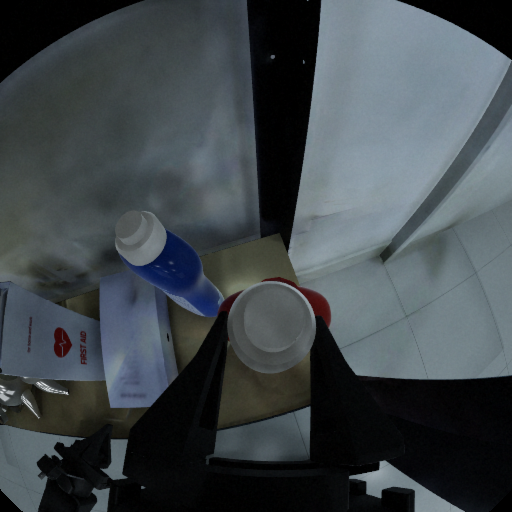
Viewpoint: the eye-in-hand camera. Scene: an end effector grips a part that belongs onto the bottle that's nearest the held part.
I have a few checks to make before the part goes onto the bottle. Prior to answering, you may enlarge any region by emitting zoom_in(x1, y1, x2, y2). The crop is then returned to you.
zoom_in(140, 250, 350, 460)
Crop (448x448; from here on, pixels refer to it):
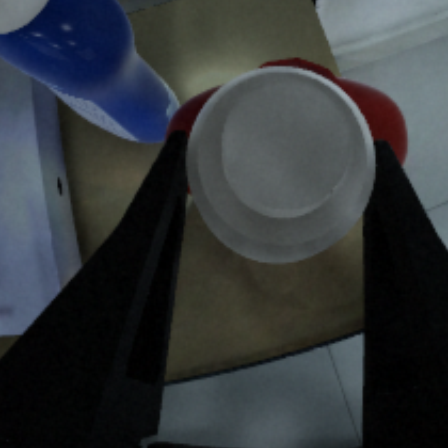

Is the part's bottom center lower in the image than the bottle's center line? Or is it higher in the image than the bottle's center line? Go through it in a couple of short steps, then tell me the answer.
Bottom at (277, 173), bottle at (291, 117)
Gap along the axis ≈ 23.9 mm
Pushed straight on, it lands at (276, 182)
Its miss has a component of 64.6 px down in the image
Scale that way ≈ 3.14 px/mm
Offset = 64.6 / 3.14 = 20.6 mm
So: Lower

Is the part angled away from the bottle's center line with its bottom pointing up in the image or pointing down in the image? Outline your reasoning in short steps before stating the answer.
Bottom at (277, 173)
30 mm back along its center line: (284, 146)
If it were straight, that would be at (279, 157)
The difference has a component of 10.7 px up in the image
At about 4.76 px/mm, that's 10.7 / 4.76 = 2.2 mm
Its rear end leans asin(2.2 / 30) = 4° that way, so its bottom points down in the image
So: Down

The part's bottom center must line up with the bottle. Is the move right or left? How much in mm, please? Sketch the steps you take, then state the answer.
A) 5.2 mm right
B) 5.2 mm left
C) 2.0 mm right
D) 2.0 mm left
Bottom at (277, 173), bottle at (291, 117)
Gap along the axis ≈ 23.9 mm
Pushed straight on, it lands at (276, 182)
Its miss has a component of 16.6 px left
Scale that way ≈ 3.21 px/mm
Offset = 16.6 / 3.21 = 5.2 mm
So: A
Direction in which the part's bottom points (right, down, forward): [0.01, 0.49, 0.87]
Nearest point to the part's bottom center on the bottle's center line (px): (295, 98)
